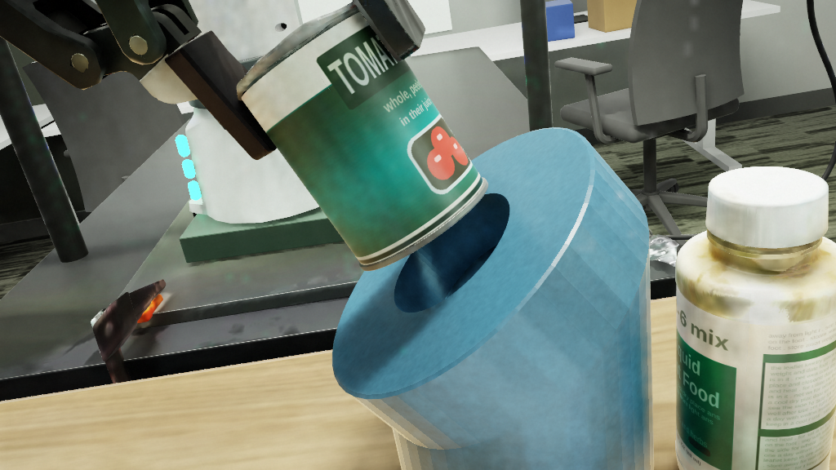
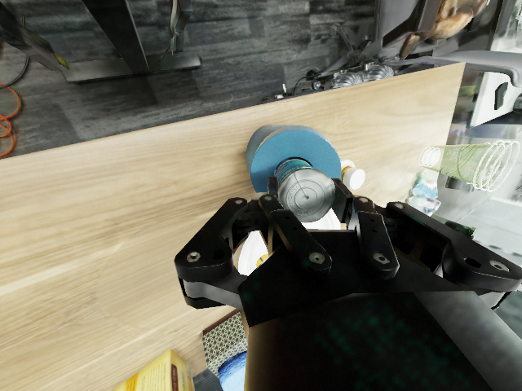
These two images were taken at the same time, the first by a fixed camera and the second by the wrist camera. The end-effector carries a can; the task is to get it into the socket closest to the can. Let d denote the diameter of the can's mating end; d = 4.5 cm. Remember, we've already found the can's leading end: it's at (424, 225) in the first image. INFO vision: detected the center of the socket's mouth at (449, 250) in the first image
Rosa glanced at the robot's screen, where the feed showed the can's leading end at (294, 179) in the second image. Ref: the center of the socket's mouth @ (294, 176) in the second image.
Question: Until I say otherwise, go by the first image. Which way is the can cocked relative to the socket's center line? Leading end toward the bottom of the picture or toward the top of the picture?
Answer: Down

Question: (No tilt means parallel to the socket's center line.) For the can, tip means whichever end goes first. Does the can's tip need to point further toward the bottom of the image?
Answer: No

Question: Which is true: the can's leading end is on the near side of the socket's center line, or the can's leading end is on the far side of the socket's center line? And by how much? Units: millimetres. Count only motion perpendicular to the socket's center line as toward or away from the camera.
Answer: Far side, 0.8 mm

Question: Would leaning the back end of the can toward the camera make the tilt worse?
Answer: No

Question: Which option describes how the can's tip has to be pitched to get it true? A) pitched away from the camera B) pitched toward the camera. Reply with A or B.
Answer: A
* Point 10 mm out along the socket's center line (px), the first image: (426, 229)
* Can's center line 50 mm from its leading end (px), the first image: (325, 81)
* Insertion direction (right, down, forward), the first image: [0.68, 0.64, 0.36]
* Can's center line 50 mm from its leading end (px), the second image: (302, 192)
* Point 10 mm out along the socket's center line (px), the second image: (294, 179)
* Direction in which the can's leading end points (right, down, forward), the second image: [0.02, -0.30, 0.95]
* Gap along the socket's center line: 11.2 mm
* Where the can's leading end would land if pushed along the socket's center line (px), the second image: (294, 175)
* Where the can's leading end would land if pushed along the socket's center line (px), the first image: (449, 249)

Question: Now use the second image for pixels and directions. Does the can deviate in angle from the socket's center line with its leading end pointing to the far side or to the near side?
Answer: Far side

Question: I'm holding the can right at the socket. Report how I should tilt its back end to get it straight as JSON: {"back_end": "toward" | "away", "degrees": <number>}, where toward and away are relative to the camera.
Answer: {"back_end": "away", "degrees": 12}
